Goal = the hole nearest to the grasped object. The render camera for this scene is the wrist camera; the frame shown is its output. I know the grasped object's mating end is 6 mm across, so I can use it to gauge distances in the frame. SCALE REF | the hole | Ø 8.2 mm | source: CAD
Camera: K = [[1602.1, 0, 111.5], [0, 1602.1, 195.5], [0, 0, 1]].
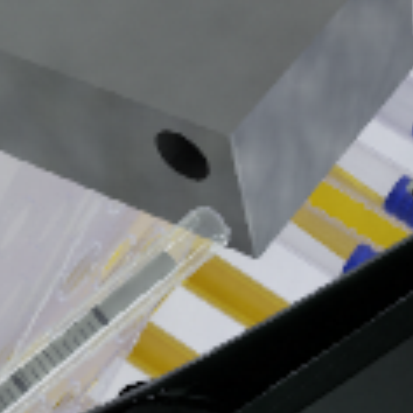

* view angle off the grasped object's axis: 79.5°
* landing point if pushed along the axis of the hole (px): [232, 204]
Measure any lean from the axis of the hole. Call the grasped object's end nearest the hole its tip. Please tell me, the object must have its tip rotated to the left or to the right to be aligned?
To the left.
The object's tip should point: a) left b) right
a
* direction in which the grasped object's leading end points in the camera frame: [0.77, -0.62, 0.14]
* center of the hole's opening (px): [182, 155]
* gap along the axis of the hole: 2.8 mm
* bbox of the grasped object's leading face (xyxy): [205, 201, 235, 236]
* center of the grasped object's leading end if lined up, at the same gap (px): [169, 170]
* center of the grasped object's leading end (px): [220, 218]
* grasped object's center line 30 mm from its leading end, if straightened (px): [75, 391]
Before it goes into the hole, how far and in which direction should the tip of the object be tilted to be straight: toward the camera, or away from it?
18.8° away from the camera
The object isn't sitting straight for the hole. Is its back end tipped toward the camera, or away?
Away
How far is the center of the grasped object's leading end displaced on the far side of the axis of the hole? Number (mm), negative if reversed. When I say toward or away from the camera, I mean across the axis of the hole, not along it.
+0.9
